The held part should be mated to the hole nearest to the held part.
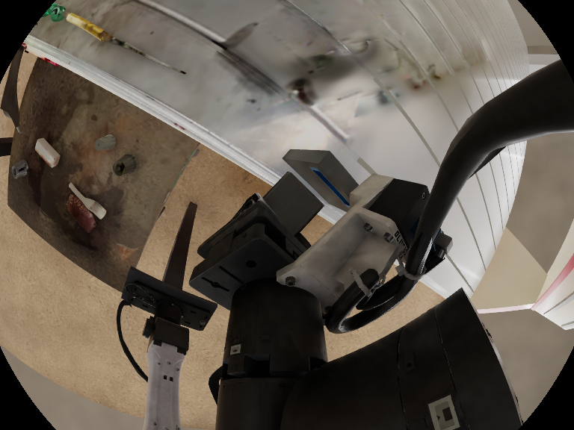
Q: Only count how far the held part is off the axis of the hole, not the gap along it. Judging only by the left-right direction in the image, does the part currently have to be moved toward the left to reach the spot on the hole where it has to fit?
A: No
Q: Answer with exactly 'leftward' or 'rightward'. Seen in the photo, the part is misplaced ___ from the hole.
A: leftward
